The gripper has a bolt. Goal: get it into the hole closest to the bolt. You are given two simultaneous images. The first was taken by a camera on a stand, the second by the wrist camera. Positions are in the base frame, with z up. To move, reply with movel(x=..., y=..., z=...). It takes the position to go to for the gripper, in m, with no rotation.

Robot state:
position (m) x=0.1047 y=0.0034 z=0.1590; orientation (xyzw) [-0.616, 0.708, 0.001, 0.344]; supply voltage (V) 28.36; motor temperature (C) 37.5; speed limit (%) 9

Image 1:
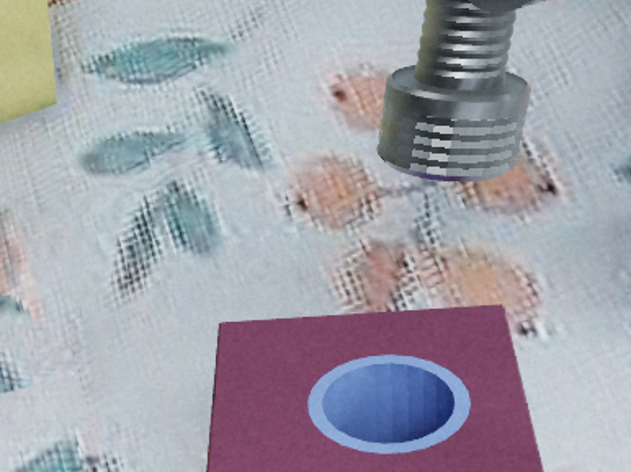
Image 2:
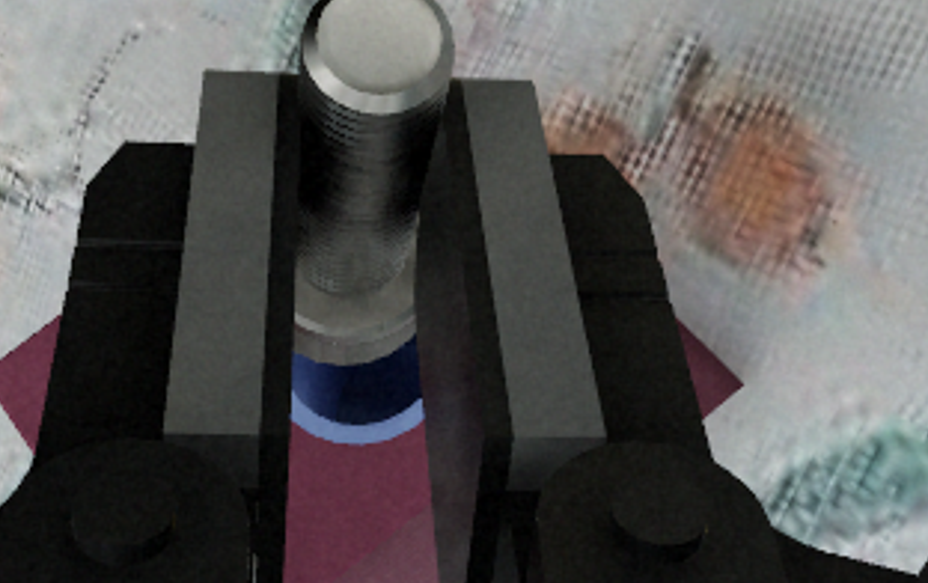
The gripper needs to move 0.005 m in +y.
movel(x=0.1047, y=0.0084, z=0.1590)
